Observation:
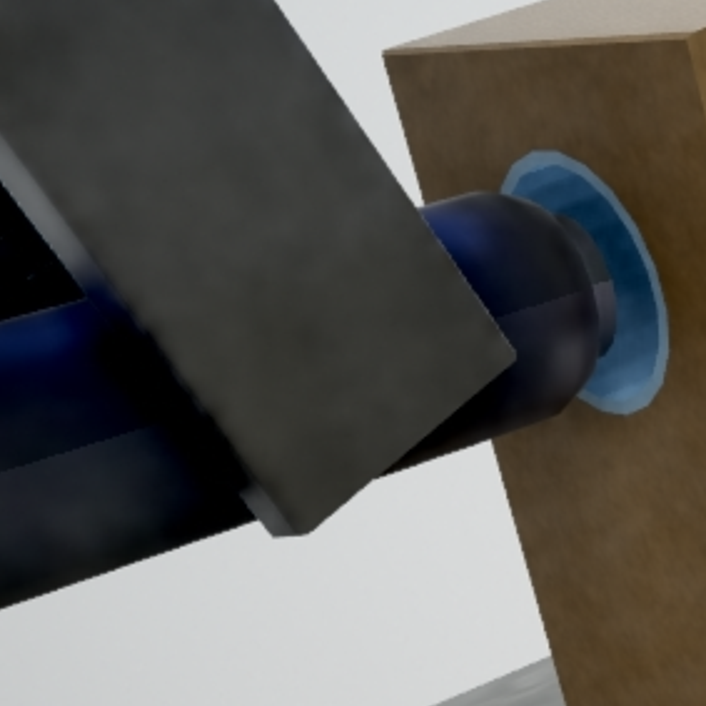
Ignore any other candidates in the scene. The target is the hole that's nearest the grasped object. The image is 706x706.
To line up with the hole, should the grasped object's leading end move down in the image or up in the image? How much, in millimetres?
0.0 mm
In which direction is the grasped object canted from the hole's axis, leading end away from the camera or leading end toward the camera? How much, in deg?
toward, 1°
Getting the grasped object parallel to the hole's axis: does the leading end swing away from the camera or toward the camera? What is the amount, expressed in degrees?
away, 1°
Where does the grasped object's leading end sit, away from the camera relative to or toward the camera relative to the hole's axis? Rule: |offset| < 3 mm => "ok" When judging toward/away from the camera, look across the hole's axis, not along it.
ok
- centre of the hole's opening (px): [580, 284]
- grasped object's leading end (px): [572, 287]
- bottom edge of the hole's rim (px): [628, 399]
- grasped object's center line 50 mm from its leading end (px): [42, 451]
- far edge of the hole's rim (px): [522, 307]
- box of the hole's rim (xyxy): [505, 165, 659, 400]
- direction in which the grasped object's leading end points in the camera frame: [0.74, -0.27, 0.62]
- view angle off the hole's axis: 59°
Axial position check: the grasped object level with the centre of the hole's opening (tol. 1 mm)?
yes
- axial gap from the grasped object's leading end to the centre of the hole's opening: 0.5 mm
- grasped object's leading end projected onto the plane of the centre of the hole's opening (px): [577, 285]
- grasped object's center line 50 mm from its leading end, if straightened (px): [61, 493]
